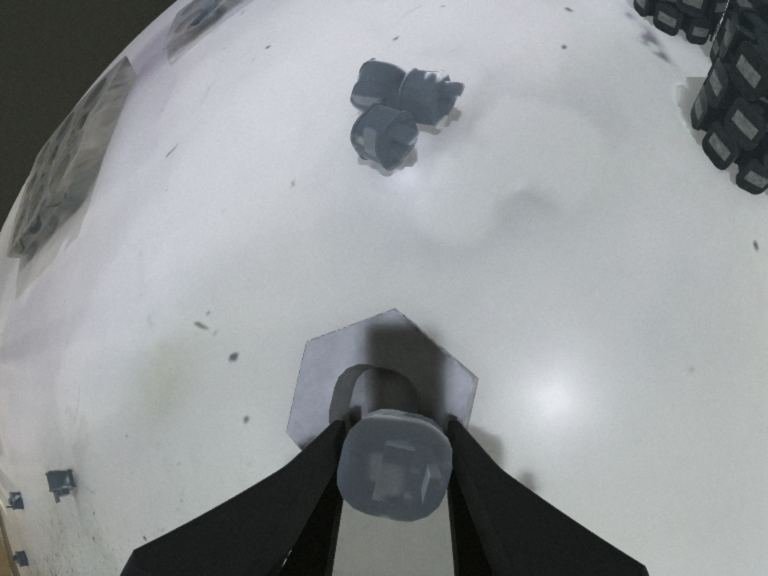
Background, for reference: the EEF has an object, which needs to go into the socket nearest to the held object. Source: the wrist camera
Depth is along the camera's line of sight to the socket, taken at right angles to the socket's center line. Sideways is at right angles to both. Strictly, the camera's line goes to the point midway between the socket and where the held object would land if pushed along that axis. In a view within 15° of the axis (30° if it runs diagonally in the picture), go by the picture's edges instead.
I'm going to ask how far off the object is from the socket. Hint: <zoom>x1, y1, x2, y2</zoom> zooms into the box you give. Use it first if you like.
<zoom>250, 286, 540, 576</zoom>
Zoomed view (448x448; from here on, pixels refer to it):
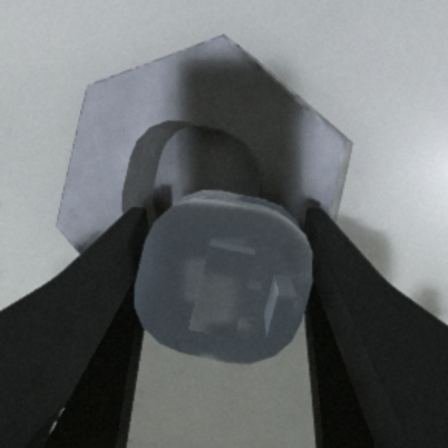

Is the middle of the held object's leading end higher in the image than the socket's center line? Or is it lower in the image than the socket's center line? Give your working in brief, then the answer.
Leading end at [227, 262], socket at [187, 191]
Gap along the axis ≈ 8.3 mm
Pushed straight in, it lands at [237, 255]
Its miss has a component of 77.8 px toward the bottom of the picture
Scale that way ≈ 4.22 px/mm
Offset = 77.8 / 4.22 = 18.4 mm
Answer: Lower

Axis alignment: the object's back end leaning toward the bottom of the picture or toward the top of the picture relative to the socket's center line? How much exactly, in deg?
Down, 6 deg

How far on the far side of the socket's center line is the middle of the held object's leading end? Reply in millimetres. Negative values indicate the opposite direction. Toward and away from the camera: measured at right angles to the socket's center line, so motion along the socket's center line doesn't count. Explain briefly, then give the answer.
Leading end at [227, 262], socket at [187, 191]
Gap along the axis ≈ 8.3 mm
Pushed straight in, it lands at [237, 255]
Its miss has a component of 20.1 px to the near side
Scale that way ≈ 4.08 px/mm
Offset = 20.1 / 4.08 = 4.9 mm
Answer: -4.9

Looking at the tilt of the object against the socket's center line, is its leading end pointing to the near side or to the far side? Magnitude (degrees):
Far side, 12 deg

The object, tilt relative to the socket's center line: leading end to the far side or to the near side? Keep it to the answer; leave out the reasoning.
Far side
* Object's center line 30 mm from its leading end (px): [220, 301]
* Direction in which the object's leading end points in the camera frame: [0.07, 0.25, 0.96]
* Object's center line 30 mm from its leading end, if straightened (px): [177, 295]
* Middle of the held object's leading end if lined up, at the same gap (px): [175, 194]
